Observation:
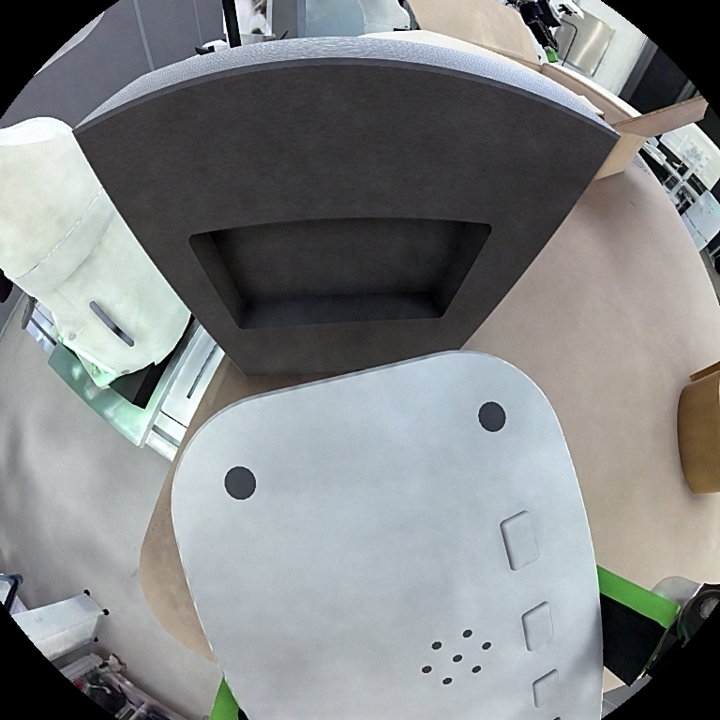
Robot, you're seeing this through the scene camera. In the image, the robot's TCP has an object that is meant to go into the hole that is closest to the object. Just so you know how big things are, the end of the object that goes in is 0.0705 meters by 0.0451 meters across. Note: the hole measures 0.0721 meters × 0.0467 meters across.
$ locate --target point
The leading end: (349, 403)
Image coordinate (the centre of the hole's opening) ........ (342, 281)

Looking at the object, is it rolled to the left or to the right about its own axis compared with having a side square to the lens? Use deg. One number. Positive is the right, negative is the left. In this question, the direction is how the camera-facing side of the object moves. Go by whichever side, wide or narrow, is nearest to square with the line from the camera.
4.0
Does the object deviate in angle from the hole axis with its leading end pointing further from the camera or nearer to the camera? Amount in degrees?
2.1 degrees further
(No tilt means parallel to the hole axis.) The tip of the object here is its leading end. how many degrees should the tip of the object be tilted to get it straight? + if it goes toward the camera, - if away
+2.1°
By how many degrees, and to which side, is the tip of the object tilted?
9.6° to the left
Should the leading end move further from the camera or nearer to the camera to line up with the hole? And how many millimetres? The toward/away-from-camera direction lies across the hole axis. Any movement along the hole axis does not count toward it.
4.0 mm nearer
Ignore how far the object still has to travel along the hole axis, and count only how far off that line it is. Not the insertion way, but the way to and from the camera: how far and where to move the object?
4.0 mm closer to the camera
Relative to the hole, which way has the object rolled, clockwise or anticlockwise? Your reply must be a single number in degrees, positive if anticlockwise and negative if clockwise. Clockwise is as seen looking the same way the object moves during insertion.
0.9
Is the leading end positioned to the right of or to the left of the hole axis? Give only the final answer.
left
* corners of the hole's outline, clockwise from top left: (185, 236), (495, 224), (441, 318), (239, 329)
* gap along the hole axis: 33.0 mm
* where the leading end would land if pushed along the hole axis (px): (340, 290)
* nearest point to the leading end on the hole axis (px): (352, 399)
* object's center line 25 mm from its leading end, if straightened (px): (358, 507)
